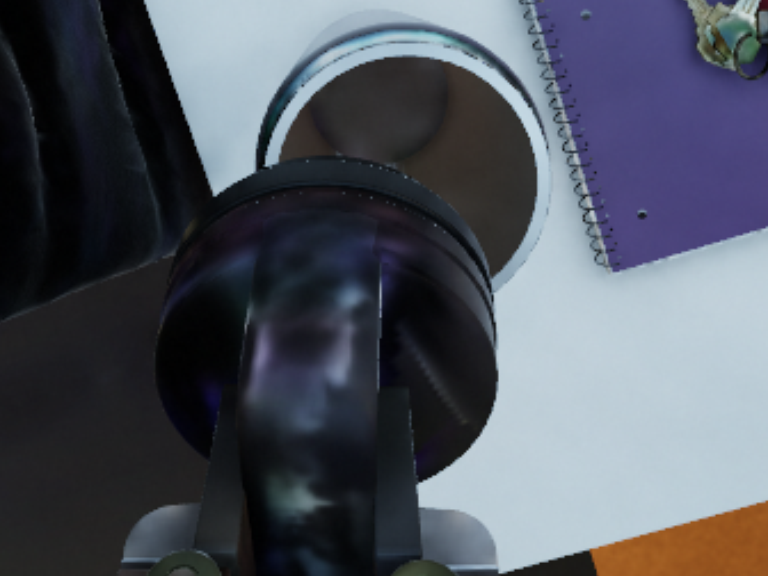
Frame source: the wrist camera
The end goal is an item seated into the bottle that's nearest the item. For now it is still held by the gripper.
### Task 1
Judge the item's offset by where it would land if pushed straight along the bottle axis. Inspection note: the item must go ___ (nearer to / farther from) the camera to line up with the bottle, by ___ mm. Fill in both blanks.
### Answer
Nearer to, 16.5 mm
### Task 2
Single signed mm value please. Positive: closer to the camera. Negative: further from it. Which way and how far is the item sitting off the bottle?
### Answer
-16.5
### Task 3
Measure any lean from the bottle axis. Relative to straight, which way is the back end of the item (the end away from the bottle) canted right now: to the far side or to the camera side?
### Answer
Far side
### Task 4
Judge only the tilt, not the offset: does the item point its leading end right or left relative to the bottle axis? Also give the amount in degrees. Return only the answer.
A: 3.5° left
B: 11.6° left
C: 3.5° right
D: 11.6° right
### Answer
C
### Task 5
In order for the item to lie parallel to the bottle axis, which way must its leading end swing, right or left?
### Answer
left
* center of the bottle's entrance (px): [405, 185]
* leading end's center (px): [331, 273]
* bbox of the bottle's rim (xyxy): [275, 55, 536, 309]
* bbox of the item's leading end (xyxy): [195, 155, 470, 374]
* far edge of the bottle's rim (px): [417, 310]
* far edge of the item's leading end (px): [347, 374]
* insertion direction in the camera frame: [0.03, -0.16, 0.99]
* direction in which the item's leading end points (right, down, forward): [0.06, -0.48, 0.88]
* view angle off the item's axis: 39.2°
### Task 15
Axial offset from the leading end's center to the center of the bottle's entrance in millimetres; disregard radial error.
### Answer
Hard to tell from nearly end-on: about 11 to 34 mm. A side view would settle it.
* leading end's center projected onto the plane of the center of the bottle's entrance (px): [332, 252]
